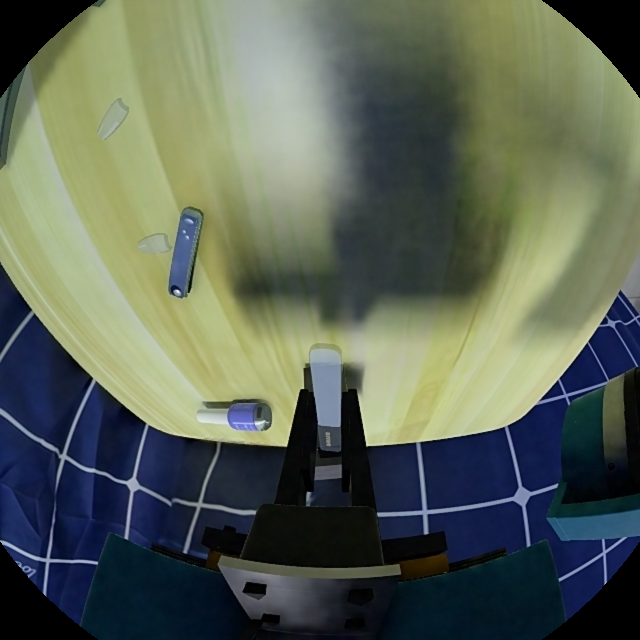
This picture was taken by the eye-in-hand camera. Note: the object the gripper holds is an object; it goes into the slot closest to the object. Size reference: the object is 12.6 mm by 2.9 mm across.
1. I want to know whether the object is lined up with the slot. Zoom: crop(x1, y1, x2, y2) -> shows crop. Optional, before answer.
crop(280, 380, 380, 480)
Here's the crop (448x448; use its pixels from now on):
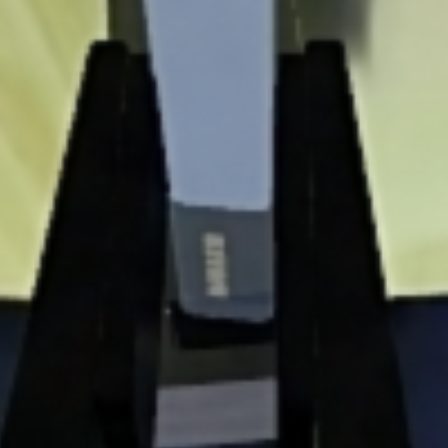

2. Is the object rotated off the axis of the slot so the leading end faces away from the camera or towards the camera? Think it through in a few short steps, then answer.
Leading end at (228, 309)
50 mm back along its center line: (217, 114)
If it were straight, that would be at (208, 169)
The difference has a component of 54.6 px away from the camera
At about 8.55 px/mm, that's 54.6 / 8.55 = 6.4 mm
Its tail end leans asin(6.4 / 50) = 7° that way, so its leading end points towards the camera
=> towards

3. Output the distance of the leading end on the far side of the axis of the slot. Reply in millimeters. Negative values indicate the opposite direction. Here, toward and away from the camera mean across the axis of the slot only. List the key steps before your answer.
Leading end at (228, 309), slot at (230, 321)
Gap along the axis ≈ 5.1 mm
Pushed straight in, it lands at (229, 320)
Its miss has a component of 1.4 px away from the camera
Scale that way ≈ 6.49 px/mm
Offset = 1.4 / 6.49 = 0.2 mm
=> 0.2

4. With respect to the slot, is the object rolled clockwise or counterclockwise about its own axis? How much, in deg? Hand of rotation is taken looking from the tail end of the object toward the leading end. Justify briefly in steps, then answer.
Across its leading end, its midline runs from (183, 305) to (272, 314)
Matched to the slot, that would run from (183, 313) to (272, 305)
So it's rolled about 12° clockwise
=> 12° clockwise

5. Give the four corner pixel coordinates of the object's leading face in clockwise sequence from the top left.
(185, 296), (273, 305), (271, 323), (182, 313)

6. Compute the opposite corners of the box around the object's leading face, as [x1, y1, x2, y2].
[182, 296, 273, 323]

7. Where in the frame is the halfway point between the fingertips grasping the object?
(218, 118)

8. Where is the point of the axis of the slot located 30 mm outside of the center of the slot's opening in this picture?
(221, 252)
